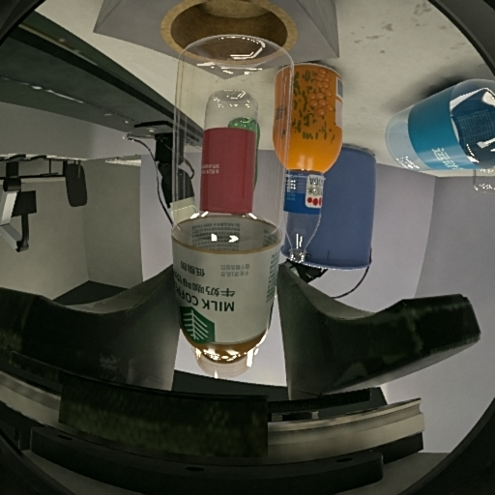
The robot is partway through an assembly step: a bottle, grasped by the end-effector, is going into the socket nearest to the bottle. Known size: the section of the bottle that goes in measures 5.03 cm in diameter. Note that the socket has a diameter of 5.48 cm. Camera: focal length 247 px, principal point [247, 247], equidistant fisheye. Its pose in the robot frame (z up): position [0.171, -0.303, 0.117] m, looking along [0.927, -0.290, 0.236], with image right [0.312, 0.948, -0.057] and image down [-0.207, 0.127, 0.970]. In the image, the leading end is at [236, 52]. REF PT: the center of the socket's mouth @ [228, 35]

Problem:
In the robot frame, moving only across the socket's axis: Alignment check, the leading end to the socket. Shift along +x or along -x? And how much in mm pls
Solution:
2.1 mm +x
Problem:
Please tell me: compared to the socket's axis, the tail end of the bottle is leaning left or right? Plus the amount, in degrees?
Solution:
1 degree right
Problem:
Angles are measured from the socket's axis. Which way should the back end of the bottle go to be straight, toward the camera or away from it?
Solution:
Toward the camera, by 9°.
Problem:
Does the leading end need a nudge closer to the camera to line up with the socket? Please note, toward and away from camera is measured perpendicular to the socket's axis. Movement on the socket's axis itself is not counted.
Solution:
no
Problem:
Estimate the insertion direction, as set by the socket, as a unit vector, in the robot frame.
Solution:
[0.00, 0.00, -1.00]
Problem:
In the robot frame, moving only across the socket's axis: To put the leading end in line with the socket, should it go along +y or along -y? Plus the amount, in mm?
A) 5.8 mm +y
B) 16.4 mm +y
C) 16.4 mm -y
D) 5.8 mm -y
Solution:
D
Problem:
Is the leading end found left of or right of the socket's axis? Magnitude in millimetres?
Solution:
4.4 mm right
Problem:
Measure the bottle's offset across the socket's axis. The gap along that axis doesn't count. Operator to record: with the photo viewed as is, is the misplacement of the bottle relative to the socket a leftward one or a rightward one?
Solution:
Rightward
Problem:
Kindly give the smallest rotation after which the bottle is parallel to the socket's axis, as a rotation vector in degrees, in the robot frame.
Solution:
[-3, -8, 0]
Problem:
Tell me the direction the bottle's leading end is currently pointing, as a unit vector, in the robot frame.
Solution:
[-0.14, 0.05, -0.99]
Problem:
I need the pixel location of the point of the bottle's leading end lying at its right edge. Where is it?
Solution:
[285, 57]
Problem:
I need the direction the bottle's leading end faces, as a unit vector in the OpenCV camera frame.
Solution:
[0.06, -0.92, -0.38]
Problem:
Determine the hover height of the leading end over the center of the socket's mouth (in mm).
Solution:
12.9
